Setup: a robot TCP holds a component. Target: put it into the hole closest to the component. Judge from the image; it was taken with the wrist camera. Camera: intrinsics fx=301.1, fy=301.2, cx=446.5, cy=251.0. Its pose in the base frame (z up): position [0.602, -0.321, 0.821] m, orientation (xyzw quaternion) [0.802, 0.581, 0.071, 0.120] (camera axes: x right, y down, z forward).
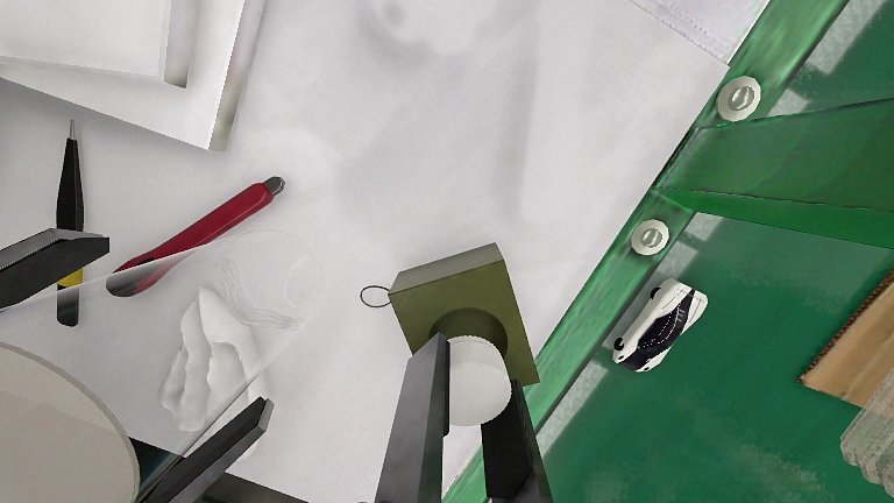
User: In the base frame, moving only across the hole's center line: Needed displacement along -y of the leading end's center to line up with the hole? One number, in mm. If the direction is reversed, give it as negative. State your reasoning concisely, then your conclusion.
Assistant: Move right ≈ 2.3 mm, along [0.25, 0.97, 0.00]
Move farther from the camera ≈ -6.1 mm, along [0.97, -0.25, 0.00]
y: 2.3 × 0.97 + -6.1 × -0.25 = 3.8 mm
Final answer: -3.8

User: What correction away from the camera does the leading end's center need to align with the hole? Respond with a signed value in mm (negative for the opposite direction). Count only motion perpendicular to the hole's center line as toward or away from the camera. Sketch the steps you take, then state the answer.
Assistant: Leading end at (464, 366), hole at (467, 344)
Gap along the axis ≈ 10.3 mm
Pushed straight in, it lands at (463, 354)
Its miss has a component of 10.0 px farther from the camera
Scale that way ≈ 1.66 px/mm
Offset = 10.0 / 1.66 = 6.0 mm
Final answer: -6.0

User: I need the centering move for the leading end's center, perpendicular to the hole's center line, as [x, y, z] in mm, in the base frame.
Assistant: [-5.3, 3.8, 0.0]

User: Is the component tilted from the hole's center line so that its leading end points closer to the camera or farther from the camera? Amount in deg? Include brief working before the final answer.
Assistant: Leading end at (464, 366)
10 mm back along its center line: (466, 382)
If it were straight, that would be at (464, 380)
The difference has a component of 2.2 px farther from the camera
At about 1.81 px/mm, that's 2.2 / 1.81 = 1.2 mm
Its tail end leans asin(1.2 / 10) = 7° that way, so its leading end points closer to the camera
Final answer: 7 deg closer

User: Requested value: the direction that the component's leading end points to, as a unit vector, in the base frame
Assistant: [-0.14, -0.05, -0.99]

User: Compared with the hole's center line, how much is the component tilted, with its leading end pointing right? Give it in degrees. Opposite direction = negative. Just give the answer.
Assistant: -5

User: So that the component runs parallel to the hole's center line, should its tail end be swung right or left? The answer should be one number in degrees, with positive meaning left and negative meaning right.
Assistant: 5

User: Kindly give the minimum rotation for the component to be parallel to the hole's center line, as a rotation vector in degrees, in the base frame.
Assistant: [3, -8, 0]

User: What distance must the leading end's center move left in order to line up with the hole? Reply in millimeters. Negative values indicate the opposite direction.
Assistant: -2.3

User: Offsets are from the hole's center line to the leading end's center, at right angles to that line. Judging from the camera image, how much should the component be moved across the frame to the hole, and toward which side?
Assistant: 2.3 mm toward the right

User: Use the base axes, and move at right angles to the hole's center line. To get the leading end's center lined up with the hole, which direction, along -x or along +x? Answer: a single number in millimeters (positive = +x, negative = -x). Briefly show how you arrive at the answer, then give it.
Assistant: Move right ≈ 2.3 mm, along [0.25, 0.97, 0.00]
Move farther from the camera ≈ -6.1 mm, along [0.97, -0.25, 0.00]
x: 2.3 × 0.25 + -6.1 × 0.97 = -5.3 mm
Final answer: -5.3
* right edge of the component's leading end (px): (502, 362)
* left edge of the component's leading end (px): (425, 370)
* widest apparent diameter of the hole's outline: 81 px
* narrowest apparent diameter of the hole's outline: 71 px
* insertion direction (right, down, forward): [0.03, -0.27, 0.96]
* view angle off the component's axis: 44 deg
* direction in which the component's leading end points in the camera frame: [-0.07, -0.38, 0.92]
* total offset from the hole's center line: 6.5 mm
